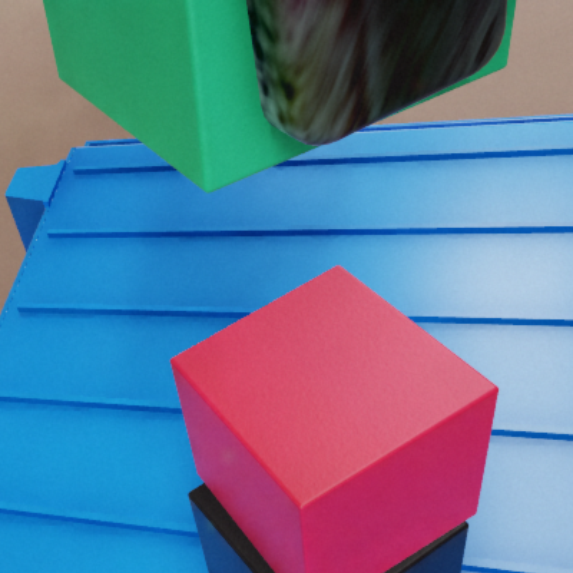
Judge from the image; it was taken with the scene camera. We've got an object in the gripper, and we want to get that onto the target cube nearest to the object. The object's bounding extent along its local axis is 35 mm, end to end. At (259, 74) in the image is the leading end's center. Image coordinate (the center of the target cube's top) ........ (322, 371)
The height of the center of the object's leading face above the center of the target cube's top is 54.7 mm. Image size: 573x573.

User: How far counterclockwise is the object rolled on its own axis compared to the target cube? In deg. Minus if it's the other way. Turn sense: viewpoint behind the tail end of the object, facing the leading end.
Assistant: -1
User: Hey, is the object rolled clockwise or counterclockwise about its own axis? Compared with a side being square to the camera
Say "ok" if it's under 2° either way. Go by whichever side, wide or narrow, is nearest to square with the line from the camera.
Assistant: Counterclockwise
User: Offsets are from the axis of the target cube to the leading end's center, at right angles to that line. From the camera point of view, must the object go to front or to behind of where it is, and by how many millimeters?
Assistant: To behind, 2 mm
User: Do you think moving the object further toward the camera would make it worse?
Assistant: Yes
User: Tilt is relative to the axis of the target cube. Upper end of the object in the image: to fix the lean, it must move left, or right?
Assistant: left
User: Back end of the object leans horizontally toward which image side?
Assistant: Right
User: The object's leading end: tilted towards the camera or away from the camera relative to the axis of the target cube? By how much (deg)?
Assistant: Towards, 6°
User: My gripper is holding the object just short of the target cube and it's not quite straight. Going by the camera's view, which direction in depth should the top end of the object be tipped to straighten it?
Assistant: Toward the camera
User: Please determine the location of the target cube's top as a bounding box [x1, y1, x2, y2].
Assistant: [167, 261, 502, 510]
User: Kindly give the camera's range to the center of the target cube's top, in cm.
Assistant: 13.8 cm
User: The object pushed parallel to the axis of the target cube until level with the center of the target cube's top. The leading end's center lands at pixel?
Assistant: (287, 380)
